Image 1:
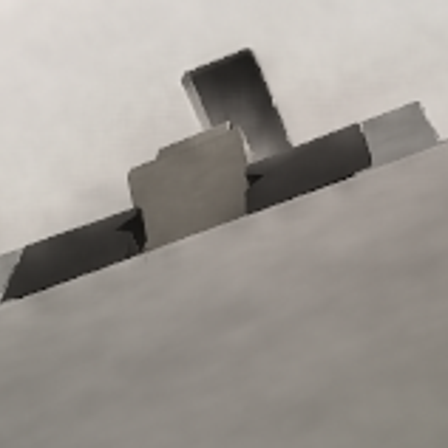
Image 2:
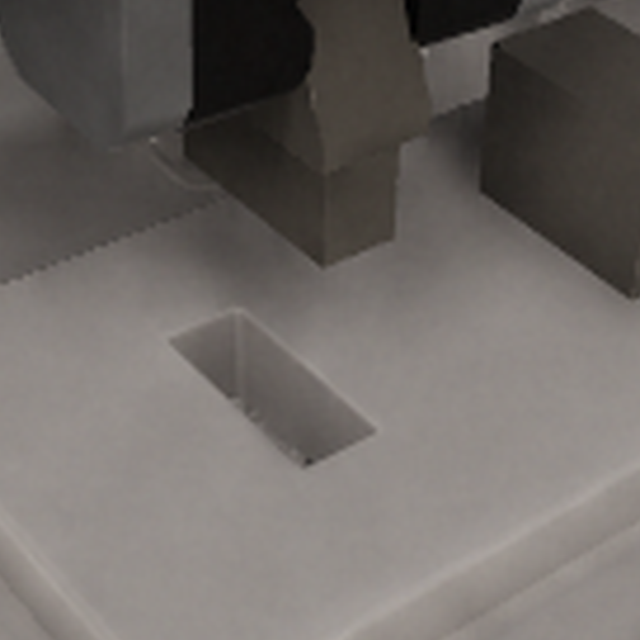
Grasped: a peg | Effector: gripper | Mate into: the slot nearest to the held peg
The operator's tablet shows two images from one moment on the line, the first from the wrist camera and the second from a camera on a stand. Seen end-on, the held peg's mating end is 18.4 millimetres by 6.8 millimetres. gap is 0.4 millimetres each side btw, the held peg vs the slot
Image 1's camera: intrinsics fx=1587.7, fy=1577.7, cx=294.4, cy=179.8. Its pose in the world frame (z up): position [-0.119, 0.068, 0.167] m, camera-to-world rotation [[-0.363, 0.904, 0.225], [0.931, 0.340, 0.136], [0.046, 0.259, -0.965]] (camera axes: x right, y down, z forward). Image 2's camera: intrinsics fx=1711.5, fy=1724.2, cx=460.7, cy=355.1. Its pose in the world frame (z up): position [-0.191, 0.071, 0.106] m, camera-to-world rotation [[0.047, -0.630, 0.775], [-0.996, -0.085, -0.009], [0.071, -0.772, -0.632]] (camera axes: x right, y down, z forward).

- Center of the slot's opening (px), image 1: (252, 151)
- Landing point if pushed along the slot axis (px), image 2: (284, 355)
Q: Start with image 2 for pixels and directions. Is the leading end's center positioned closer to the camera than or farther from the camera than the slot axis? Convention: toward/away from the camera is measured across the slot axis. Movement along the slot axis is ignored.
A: Farther
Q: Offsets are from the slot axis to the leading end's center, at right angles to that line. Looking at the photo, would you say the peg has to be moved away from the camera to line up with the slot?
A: No
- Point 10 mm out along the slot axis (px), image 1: (254, 177)
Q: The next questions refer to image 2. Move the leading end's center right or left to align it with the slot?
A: Left
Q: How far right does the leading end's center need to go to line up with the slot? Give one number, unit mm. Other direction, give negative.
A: -1
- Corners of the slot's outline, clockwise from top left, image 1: (178, 76), (250, 47), (324, 224), (254, 252)
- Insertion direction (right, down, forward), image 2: [-0.07, 0.77, 0.63]
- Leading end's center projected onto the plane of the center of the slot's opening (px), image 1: (232, 181)
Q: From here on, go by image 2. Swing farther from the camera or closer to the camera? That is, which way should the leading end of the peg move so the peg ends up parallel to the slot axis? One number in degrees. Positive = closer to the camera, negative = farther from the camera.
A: -0.3
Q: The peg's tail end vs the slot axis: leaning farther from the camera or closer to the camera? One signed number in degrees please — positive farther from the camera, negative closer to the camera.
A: +0.3
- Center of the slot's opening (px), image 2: (269, 382)
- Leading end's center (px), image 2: (286, 195)
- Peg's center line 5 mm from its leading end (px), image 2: (287, 140)
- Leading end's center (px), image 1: (233, 227)
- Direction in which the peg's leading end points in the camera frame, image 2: [-0.08, 0.77, 0.63]
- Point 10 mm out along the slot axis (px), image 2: (269, 283)
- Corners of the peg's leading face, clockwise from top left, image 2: (182, 155), (252, 129), (395, 238), (323, 269)
